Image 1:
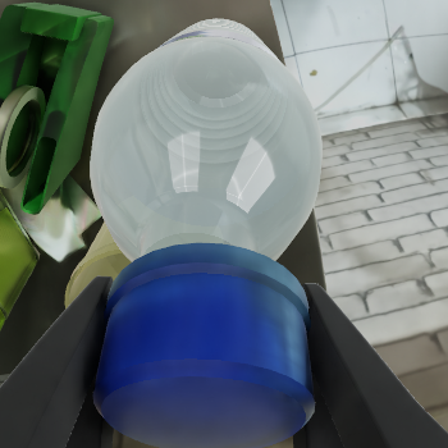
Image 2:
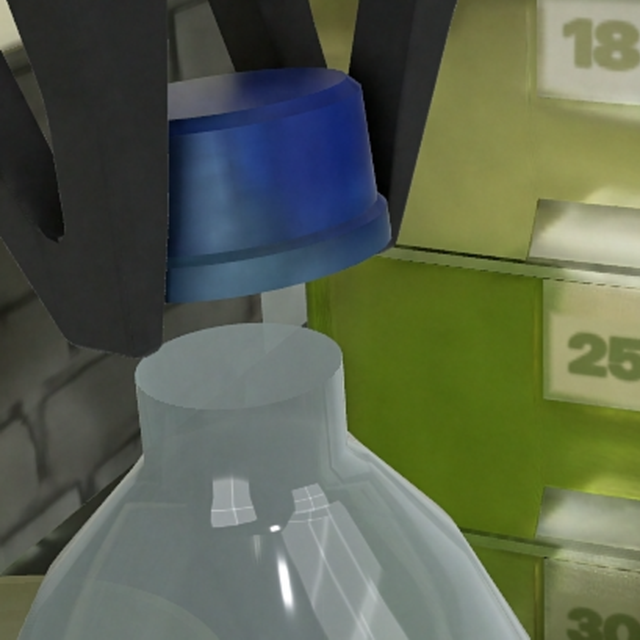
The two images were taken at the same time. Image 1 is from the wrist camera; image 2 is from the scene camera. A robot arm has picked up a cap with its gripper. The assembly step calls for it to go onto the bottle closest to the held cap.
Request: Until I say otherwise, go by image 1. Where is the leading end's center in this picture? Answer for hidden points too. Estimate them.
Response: (207, 317)

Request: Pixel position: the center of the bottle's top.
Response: (194, 282)

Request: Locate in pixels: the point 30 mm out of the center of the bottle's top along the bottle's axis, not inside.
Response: (185, 397)

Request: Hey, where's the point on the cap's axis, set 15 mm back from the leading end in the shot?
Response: (204, 394)

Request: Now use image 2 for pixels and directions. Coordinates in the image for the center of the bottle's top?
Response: (239, 363)

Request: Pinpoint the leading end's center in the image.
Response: (245, 255)

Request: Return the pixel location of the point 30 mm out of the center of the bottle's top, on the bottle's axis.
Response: (220, 139)

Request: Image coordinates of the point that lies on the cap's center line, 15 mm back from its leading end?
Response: (224, 134)

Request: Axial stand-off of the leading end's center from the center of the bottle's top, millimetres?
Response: 17.4 mm

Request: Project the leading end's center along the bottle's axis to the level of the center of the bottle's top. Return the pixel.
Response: (256, 386)

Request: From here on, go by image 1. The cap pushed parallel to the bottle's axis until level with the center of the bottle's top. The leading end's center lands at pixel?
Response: (210, 258)

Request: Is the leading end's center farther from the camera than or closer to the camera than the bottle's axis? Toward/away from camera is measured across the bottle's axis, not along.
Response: closer

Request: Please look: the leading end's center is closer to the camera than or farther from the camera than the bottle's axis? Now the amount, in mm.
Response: 6.9 mm closer

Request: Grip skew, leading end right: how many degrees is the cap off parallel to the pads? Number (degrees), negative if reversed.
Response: 1

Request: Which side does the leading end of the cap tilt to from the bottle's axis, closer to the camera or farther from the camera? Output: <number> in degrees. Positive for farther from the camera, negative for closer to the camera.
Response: -8

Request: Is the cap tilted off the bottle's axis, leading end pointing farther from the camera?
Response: no

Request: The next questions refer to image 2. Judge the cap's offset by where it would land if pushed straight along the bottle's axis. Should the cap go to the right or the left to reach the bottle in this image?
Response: The left

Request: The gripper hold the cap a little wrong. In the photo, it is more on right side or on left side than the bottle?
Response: Right side

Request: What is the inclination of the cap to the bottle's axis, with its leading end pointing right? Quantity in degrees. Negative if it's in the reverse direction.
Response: 5

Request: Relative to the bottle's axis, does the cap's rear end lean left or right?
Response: left

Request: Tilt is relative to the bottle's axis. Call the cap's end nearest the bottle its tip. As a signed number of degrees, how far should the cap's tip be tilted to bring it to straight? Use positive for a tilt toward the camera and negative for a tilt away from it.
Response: -6°

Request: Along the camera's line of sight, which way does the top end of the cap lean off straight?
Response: Away from the camera
